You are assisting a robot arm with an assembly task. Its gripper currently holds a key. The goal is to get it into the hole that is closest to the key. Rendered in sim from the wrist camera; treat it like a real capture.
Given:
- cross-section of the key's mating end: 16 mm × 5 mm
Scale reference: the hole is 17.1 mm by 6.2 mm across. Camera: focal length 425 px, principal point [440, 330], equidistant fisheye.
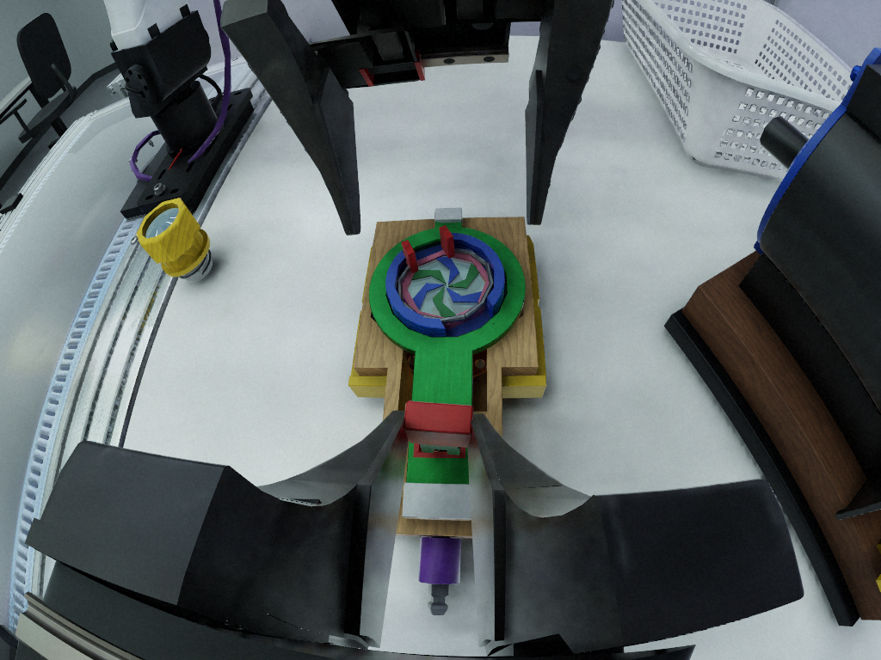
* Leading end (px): [441, 450]
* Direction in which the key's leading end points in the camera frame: [0.02, 0.47, 0.88]
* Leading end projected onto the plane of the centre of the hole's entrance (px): [441, 451]
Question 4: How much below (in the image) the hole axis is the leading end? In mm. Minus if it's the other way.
3.0
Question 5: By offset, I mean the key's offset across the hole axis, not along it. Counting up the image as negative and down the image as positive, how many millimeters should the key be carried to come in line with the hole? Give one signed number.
-3.0 mm
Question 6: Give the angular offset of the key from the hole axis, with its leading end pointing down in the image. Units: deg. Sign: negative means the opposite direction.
-2
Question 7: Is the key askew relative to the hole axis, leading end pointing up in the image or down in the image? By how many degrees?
Up, 2°
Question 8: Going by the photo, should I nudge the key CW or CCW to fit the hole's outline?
Nudge it 3° CCW.
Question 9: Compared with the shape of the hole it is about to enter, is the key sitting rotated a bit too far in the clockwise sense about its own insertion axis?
Yes
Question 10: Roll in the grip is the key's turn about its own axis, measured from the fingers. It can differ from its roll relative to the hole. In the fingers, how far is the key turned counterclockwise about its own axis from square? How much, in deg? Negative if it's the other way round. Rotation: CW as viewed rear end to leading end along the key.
-2
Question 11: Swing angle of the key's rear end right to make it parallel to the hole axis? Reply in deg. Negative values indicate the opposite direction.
-4
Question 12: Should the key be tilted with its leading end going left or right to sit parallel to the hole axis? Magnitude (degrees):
Right, 4°
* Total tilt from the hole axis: 5°
